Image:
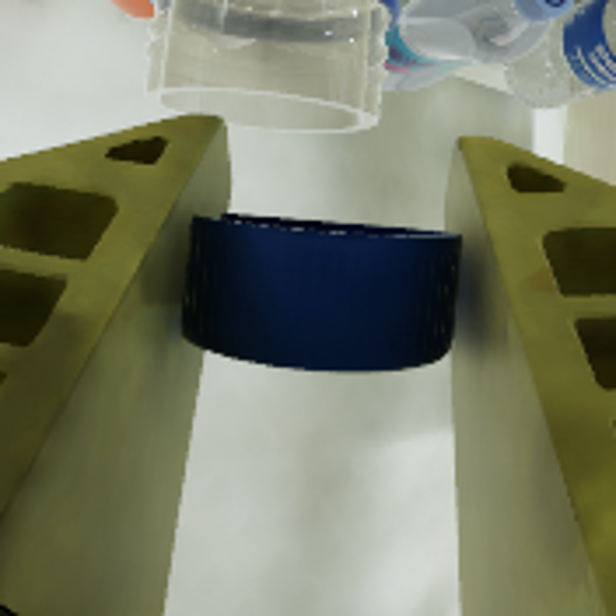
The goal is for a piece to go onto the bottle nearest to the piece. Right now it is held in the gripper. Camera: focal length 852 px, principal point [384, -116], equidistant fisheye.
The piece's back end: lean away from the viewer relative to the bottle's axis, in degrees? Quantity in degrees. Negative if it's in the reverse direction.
+4
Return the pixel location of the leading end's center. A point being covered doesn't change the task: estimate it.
[321, 225]
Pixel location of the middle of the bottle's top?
[260, 114]
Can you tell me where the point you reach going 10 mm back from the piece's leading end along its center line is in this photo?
[314, 321]
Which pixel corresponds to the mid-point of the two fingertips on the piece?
[327, 164]
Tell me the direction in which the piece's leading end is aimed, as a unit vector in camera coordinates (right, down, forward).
[0.07, -0.93, 0.36]
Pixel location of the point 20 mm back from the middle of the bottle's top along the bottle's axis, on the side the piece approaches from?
[241, 302]
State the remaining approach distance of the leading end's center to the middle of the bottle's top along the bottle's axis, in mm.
11.1 mm
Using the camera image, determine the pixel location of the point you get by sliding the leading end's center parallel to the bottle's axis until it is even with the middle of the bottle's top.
[330, 118]
